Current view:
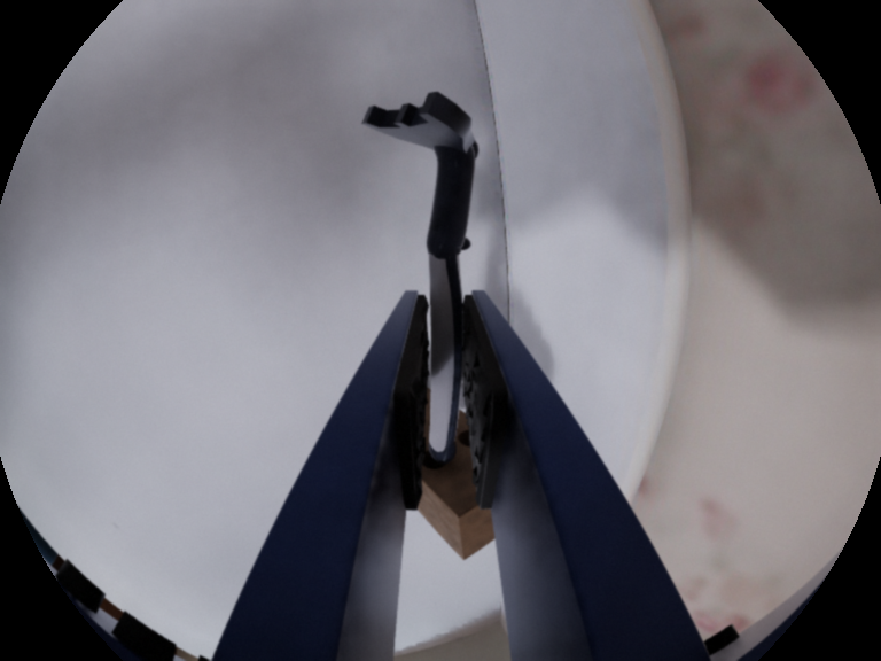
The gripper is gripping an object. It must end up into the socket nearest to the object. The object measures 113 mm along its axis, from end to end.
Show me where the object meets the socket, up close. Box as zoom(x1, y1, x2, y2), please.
zoom(360, 360, 510, 510)
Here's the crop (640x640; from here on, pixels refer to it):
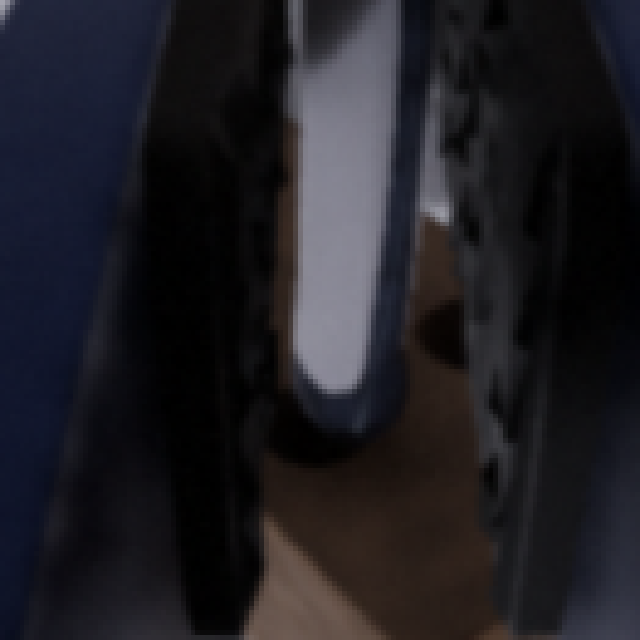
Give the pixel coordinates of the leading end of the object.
[350, 409]
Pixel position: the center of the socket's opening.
[313, 423]
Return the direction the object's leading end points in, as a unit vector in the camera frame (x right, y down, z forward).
[-0.01, 0.82, 0.57]
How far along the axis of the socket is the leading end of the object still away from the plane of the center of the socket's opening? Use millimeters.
1.8 mm
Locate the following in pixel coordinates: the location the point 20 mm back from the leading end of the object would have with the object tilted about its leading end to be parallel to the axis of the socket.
[325, 233]
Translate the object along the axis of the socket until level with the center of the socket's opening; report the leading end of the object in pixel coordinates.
[352, 423]
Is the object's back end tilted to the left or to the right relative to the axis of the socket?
right
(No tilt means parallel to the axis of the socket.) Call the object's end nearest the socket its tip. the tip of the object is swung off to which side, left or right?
left
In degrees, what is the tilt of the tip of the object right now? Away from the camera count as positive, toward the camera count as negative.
+14.9°
